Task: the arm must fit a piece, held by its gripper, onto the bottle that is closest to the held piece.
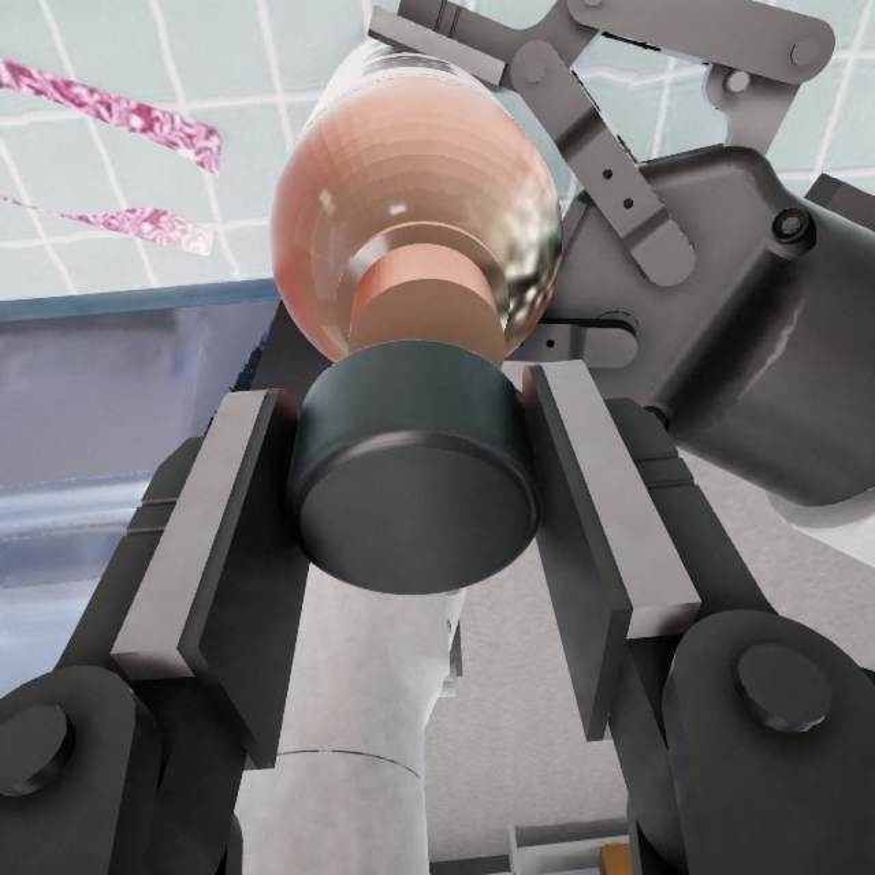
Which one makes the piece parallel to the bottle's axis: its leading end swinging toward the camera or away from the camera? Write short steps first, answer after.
Leading end at x=413, y=434
10 mm back along its center line: x=414, y=488
If it were straight, that would be at x=416, y=484
The difference has a component of 3.3 px away from the camera
At about 5.88 px/mm, that's 3.3 / 5.88 = 0.6 mm
Its rear end leans asin(0.6 / 10) = 3° that way, so its leading end points toward the camera
Final answer: Away

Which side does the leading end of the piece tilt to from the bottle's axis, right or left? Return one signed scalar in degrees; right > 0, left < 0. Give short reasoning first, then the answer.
Leading end at x=413, y=434
10 mm back along its center line: x=414, y=488
If it were straight, that would be at x=416, y=484
The difference has a component of 2.0 px left
At about 8.12 px/mm, that's 2.0 / 8.12 = 0.2 mm
Its rear end leans asin(0.2 / 10) = 1° that way, so its leading end points right
Final answer: 1

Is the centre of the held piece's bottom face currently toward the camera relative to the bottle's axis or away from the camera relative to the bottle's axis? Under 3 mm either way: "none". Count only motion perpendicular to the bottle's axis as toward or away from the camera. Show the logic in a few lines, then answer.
Leading end at x=413, y=434, bottle at x=427, y=353
Gap along the axis ≈ 18.1 mm
Pushed straight on, it lands at x=410, y=364
Its miss has a component of 9.3 px away from the camera
Scale that way ≈ 5.4 px/mm
Offset = 9.3 / 5.4 = 1.7 mm
Final answer: none

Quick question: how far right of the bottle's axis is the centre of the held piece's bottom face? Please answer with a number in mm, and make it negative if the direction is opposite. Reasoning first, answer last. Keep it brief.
Leading end at x=413, y=434, bottle at x=427, y=353
Gap along the axis ≈ 18.1 mm
Pushed straight on, it lands at x=410, y=364
Its miss has a component of 18.1 px left
Scale that way ≈ 6.25 px/mm
Offset = 18.1 / 6.25 = 2.9 mm
Final answer: -2.9
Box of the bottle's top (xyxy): [348, 278, 505, 416]
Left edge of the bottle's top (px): x=348, y=359
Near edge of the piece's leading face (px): x=404, y=337
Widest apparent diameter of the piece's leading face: 227 px
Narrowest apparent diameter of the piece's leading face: 169 px
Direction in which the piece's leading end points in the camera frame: [-0.04, -0.67, 0.74]
